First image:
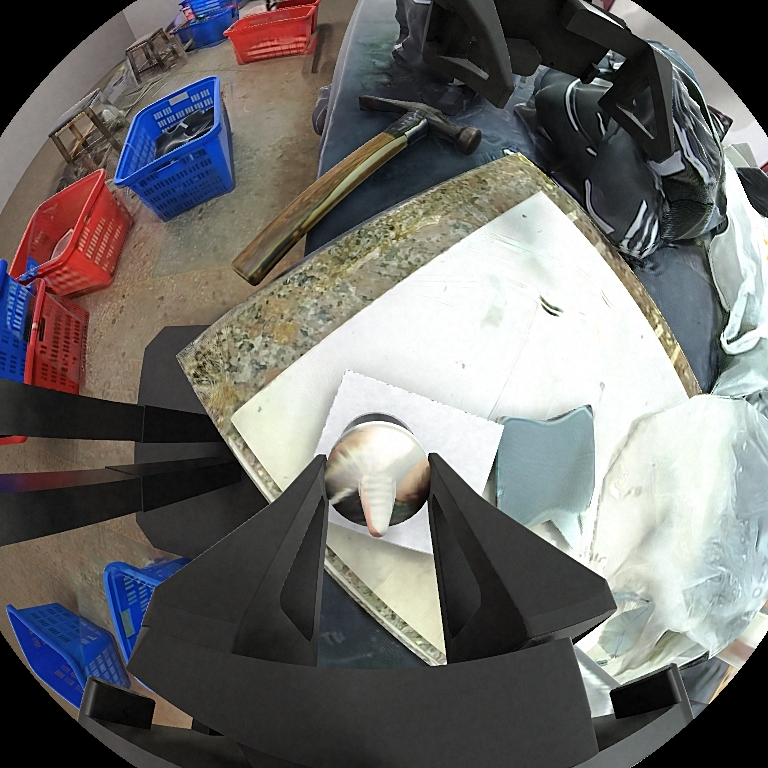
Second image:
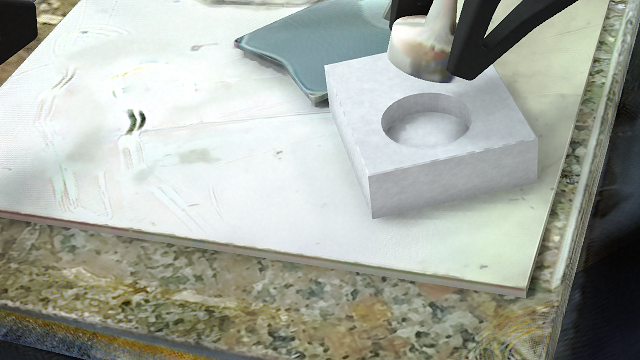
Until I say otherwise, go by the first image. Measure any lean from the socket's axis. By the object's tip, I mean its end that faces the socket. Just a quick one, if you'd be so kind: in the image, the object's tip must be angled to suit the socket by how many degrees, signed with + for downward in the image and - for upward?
+18°
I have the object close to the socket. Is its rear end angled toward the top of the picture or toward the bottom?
Bottom
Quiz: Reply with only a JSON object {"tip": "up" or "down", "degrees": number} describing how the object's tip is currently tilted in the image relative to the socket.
{"tip": "up", "degrees": 18}
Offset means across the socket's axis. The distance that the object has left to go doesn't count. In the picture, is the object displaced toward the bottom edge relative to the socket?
Yes
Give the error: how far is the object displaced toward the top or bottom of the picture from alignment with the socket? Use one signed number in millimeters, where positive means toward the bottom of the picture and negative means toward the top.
+4 mm
